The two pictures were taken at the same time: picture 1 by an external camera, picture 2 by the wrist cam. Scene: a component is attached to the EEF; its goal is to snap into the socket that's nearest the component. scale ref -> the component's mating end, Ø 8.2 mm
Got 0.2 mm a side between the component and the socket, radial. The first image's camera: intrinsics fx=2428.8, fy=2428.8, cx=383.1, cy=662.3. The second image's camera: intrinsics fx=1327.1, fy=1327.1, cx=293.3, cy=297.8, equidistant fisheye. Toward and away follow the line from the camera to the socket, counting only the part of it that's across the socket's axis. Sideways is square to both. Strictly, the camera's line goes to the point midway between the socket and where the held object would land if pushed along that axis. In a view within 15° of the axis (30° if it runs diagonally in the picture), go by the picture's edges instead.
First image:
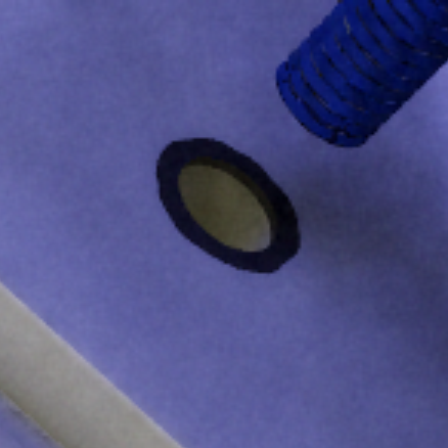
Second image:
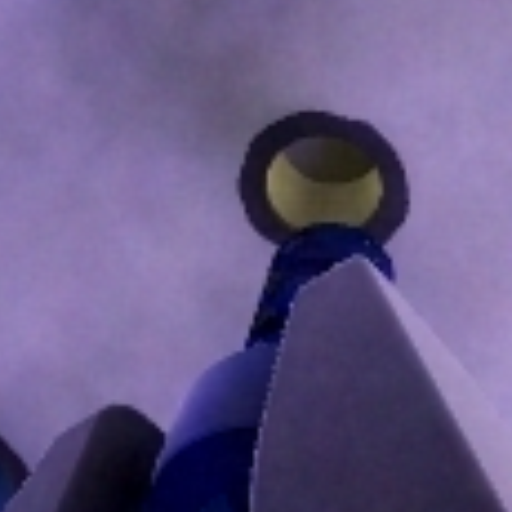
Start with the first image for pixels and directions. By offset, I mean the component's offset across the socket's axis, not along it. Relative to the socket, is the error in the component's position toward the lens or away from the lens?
Toward the lens
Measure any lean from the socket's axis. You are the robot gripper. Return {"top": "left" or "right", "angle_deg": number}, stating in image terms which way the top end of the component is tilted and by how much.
{"top": "right", "angle_deg": 3}
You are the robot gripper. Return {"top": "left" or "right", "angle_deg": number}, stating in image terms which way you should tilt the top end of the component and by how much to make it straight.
{"top": "left", "angle_deg": 3}
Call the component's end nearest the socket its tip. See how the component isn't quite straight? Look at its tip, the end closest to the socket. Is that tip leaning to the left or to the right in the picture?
Left
